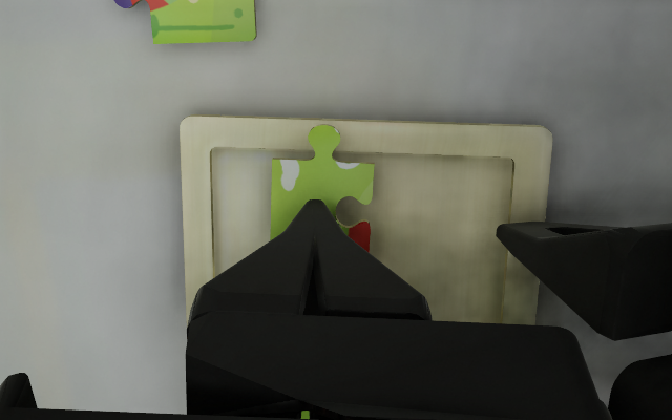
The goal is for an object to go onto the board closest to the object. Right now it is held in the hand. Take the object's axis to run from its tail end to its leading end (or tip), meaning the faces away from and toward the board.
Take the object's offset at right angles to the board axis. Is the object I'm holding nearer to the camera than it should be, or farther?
It's nearer than it should be.
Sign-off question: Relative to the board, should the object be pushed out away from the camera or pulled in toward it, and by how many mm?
Out away from the camera, 25.8 mm
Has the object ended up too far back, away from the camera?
No
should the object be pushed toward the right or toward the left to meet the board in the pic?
toward the right
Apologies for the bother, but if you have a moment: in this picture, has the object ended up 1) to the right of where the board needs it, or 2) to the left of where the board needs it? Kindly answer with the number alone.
2
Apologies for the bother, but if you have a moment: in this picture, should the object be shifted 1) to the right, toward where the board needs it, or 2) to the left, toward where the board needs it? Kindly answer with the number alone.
1
